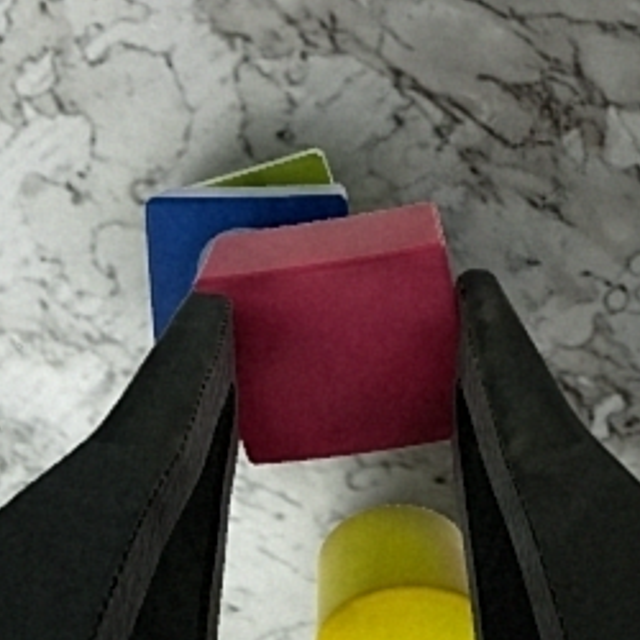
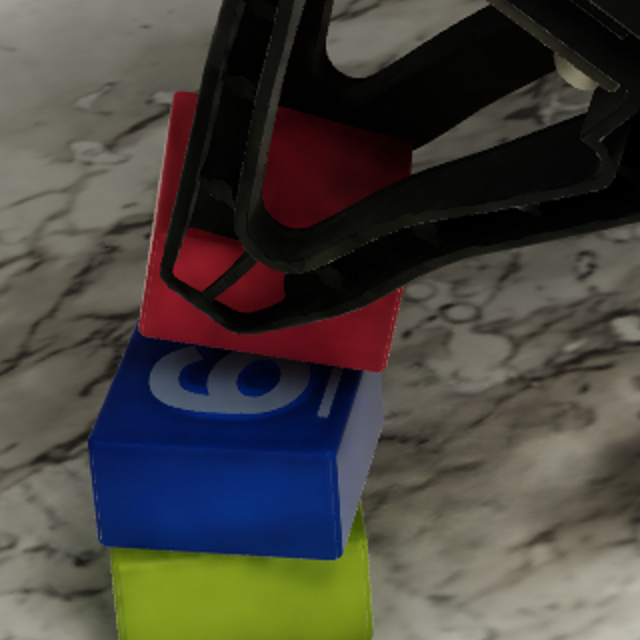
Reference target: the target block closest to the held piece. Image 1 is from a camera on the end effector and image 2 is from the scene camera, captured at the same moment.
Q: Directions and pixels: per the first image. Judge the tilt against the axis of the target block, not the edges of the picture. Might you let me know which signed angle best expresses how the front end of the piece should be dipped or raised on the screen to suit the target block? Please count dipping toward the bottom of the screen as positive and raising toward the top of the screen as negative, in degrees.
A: +13.3°
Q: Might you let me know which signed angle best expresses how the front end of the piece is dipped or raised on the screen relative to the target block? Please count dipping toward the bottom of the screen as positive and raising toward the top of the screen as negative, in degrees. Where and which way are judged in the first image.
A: -13.3°
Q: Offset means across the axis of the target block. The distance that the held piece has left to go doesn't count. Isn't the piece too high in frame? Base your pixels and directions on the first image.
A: No
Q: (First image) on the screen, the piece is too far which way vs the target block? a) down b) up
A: a
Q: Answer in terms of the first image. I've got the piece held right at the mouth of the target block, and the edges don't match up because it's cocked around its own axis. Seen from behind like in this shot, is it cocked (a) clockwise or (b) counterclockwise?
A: b
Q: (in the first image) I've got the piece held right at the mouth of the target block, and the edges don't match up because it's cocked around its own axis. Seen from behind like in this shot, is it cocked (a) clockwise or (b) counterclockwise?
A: b
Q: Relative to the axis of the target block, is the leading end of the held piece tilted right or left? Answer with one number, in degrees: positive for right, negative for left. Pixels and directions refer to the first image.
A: 2.4
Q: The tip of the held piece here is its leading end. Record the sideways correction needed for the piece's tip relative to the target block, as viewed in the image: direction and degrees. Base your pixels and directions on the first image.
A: Left, 2.4°
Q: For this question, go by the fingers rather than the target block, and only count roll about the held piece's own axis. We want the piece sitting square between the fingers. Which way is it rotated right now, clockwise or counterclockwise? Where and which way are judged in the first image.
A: Right now it's rotated counterclockwise, by 10.0°.
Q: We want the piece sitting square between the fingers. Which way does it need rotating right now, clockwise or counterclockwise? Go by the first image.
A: It needs rotating clockwise, by 10.0°.
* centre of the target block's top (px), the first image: x=249, y=294
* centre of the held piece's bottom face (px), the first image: x=344, y=311
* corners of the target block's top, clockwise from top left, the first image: x=141, y=197, x=348, y=192, x=359, y=383, x=156, y=385
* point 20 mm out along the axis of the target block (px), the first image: x=233, y=332
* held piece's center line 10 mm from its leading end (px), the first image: x=342, y=347
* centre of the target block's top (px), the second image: x=234, y=377
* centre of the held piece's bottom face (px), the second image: x=268, y=280
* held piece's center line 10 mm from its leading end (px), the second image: x=281, y=214
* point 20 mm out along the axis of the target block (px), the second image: x=222, y=231
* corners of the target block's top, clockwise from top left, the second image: x=140, y=303, x=380, y=315, x=335, y=455, x=82, y=441
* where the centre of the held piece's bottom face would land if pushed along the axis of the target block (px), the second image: x=271, y=317
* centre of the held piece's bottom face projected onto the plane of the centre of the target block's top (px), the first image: x=343, y=302
